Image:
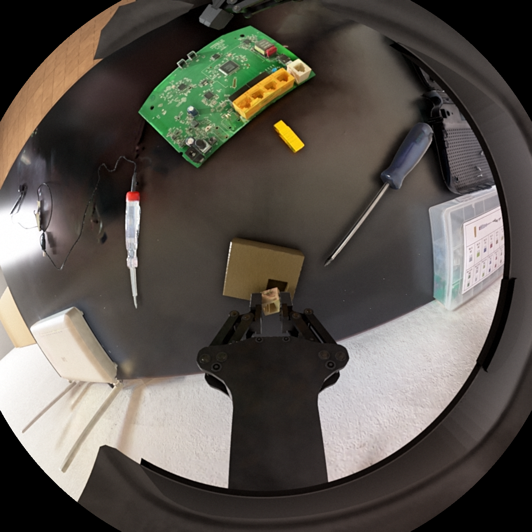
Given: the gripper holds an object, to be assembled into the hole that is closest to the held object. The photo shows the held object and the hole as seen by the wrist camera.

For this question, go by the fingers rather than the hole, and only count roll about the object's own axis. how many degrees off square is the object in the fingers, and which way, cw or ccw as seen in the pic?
19° ccw
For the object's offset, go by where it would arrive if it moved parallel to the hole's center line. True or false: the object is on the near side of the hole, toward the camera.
False
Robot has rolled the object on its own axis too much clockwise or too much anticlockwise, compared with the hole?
anticlockwise
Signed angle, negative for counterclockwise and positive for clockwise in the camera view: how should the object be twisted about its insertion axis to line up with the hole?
32°
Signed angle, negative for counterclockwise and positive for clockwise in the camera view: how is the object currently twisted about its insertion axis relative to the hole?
-32°
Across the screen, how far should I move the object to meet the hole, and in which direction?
5.8 mm to the right
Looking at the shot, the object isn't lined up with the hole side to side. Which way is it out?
Left
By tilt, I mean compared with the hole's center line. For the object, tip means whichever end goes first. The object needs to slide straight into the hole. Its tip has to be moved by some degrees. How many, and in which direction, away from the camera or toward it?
13 degrees, away from the camera.
